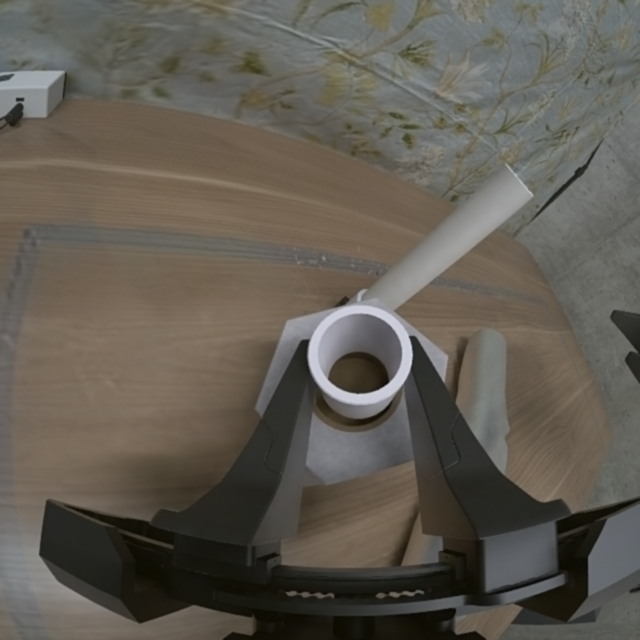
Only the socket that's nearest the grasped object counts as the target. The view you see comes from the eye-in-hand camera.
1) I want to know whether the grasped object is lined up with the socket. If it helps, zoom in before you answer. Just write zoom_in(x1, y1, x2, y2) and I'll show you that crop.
zoom_in(270, 280, 440, 450)
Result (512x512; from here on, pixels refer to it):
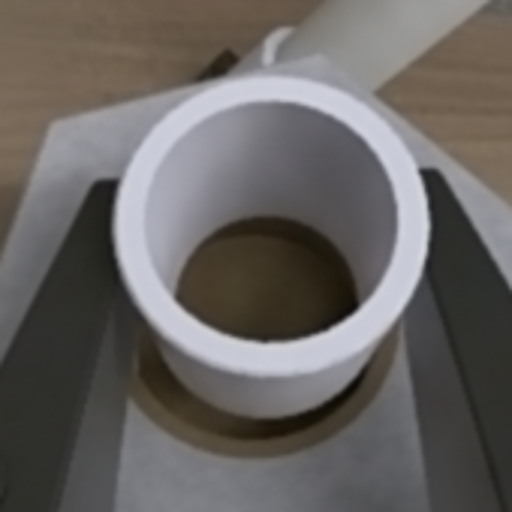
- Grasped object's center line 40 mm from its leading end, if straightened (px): [272, 194]
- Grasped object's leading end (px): [266, 303]
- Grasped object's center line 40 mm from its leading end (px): [271, 218]
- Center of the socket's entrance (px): [253, 311]
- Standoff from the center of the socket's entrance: 3 mm
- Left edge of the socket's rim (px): [123, 306]

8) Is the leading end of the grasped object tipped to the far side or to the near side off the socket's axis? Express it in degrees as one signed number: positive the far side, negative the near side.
4

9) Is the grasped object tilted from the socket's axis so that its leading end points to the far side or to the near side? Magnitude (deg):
Far side, 4 deg
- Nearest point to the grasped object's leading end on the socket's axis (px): [253, 306]
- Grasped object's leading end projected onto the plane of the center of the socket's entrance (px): [266, 308]

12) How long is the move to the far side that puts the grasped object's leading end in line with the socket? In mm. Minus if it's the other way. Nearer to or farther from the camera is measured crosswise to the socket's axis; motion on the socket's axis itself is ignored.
0
